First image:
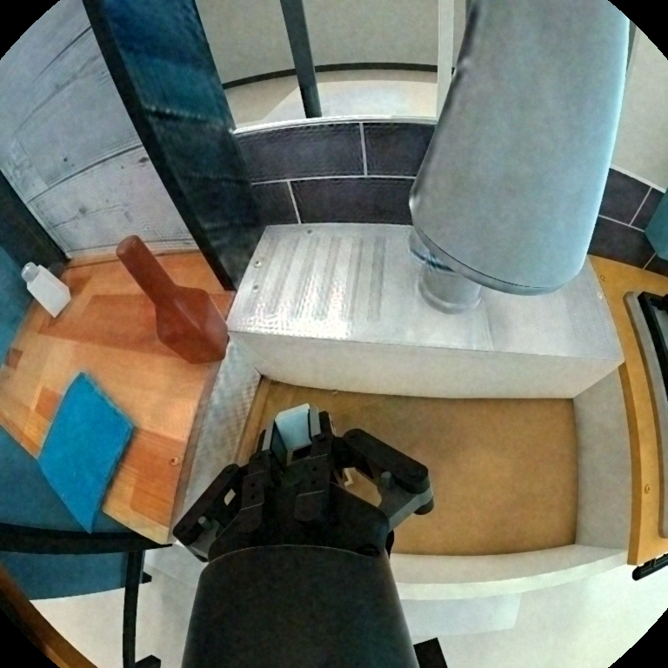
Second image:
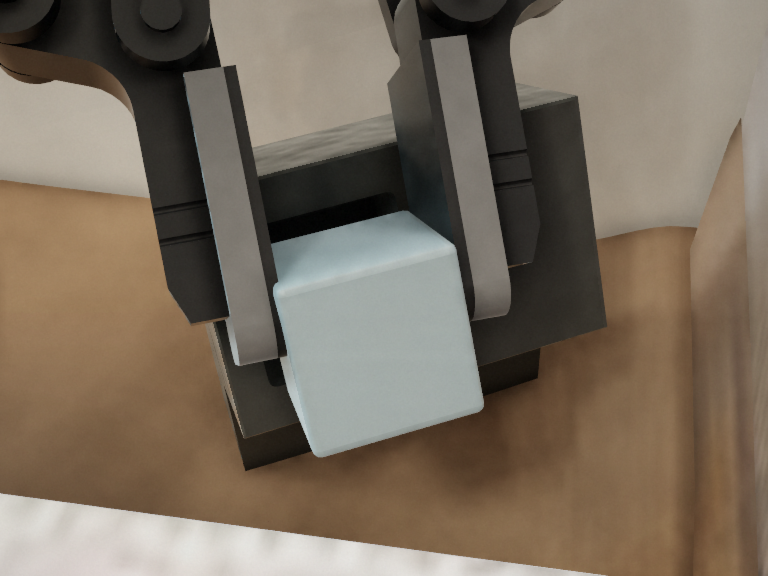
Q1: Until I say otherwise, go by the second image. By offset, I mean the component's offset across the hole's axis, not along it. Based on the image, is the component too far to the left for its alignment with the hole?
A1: No

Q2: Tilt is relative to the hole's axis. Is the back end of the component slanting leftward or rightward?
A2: It slants leftward.

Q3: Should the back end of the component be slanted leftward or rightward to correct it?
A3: It should be slanted rightward.

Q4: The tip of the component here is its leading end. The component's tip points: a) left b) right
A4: b

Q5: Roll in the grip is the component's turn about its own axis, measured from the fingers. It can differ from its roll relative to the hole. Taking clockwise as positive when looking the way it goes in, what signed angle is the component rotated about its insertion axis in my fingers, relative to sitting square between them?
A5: -5°

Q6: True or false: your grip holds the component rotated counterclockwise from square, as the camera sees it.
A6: True

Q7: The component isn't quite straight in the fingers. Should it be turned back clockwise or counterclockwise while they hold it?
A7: It should be turned back clockwise, 5 degrees.
